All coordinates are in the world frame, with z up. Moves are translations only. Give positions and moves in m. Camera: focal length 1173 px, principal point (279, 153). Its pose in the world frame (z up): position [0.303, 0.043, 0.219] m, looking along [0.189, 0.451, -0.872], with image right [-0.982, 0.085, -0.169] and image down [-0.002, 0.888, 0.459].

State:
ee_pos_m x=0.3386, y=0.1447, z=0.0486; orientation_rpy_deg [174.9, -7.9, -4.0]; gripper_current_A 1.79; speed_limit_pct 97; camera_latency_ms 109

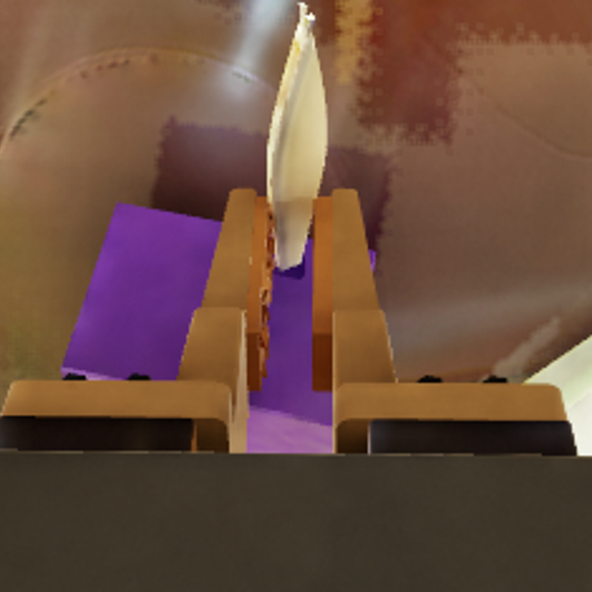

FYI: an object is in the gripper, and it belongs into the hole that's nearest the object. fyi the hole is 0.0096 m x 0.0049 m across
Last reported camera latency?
109 ms
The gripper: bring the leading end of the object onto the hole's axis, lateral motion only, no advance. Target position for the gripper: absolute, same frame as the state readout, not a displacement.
x=0.3406, y=0.1404, z=0.0415
